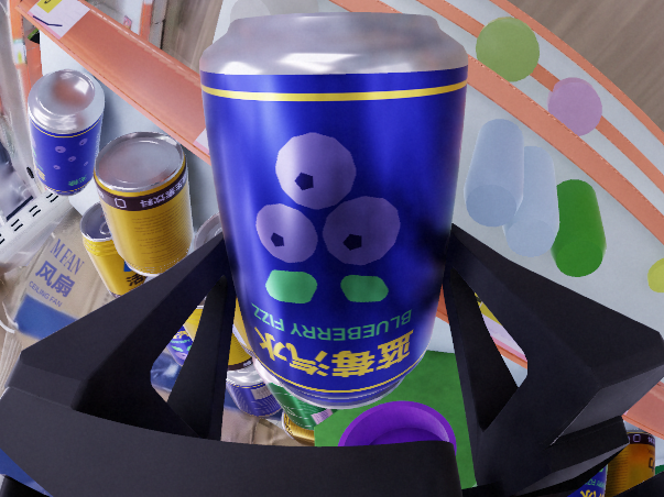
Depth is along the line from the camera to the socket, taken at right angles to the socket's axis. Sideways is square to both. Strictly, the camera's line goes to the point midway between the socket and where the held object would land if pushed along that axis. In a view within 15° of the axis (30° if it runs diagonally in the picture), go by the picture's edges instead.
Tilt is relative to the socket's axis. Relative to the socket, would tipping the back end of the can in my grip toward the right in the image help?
No

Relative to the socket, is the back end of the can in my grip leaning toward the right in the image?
Yes
